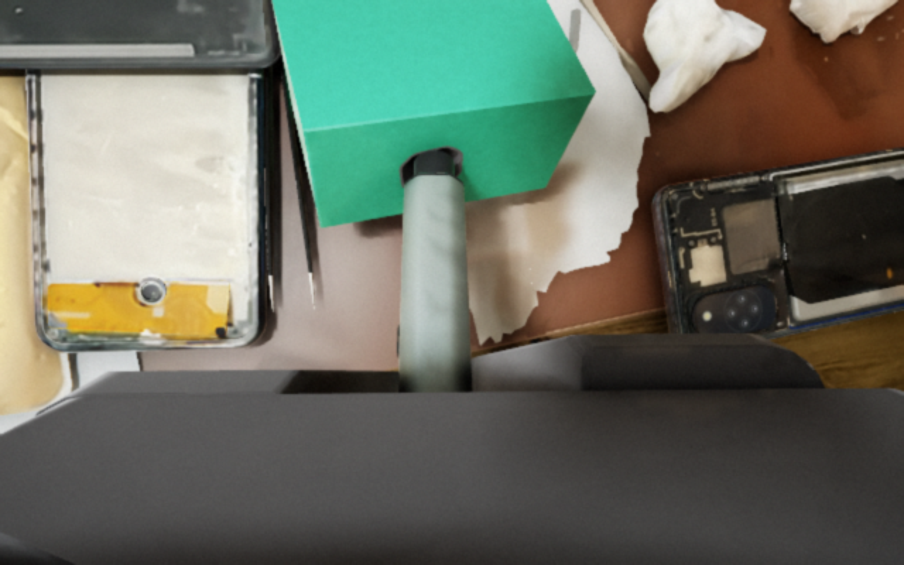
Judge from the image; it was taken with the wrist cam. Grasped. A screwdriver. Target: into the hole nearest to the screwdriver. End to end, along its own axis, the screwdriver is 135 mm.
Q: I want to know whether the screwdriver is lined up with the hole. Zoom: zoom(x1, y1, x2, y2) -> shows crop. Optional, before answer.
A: zoom(360, 90, 700, 430)
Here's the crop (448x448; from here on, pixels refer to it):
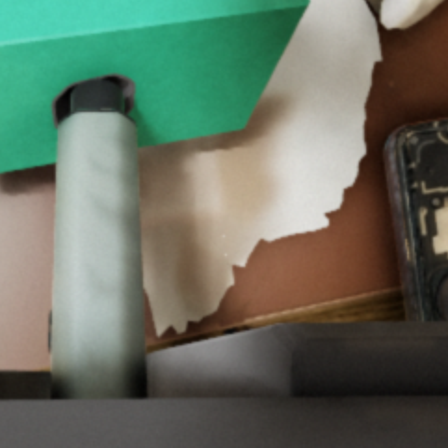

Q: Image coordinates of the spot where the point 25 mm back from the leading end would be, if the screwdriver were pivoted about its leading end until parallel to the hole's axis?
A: (130, 189)

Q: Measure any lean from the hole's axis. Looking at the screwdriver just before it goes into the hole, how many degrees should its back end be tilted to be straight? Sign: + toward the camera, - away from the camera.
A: -9°

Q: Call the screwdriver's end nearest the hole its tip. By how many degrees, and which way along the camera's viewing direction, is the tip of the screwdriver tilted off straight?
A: 9° away from the camera

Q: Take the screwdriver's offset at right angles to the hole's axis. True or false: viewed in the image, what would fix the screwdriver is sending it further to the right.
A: False

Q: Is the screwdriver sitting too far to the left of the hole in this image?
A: No

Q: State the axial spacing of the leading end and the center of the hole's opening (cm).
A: 0.14

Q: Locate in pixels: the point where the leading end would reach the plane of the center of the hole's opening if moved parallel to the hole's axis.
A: (95, 89)

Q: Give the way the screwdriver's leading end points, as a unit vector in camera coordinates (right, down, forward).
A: [-0.02, -0.87, 0.49]

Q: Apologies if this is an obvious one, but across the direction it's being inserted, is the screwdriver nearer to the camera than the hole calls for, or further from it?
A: nearer

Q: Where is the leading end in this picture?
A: (97, 94)

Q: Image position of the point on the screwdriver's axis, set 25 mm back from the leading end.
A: (97, 187)

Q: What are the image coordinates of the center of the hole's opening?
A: (93, 105)
